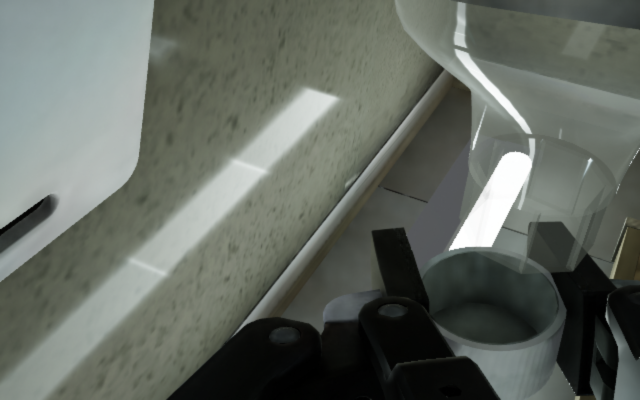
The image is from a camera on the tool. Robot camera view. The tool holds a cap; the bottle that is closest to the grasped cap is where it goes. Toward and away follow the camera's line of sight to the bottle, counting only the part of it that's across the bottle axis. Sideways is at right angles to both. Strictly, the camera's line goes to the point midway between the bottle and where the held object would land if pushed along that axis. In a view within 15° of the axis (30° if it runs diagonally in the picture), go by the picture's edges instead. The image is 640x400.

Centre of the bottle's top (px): [524, 230]
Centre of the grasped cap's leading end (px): [488, 294]
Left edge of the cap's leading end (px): [413, 277]
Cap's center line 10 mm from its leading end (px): [483, 329]
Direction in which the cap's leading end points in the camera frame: [-0.03, -0.81, -0.59]
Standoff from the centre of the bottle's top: 14.3 mm
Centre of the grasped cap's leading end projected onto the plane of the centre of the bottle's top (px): [502, 239]

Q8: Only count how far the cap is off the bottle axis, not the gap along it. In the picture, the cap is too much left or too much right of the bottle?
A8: Too much left

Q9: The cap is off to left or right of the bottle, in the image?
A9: Left

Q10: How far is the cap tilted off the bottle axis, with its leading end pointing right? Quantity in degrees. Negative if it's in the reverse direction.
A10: -5

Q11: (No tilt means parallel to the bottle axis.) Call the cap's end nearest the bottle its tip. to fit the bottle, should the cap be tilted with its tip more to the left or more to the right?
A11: right

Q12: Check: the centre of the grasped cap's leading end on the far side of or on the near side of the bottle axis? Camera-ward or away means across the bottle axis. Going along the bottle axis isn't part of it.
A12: Near side
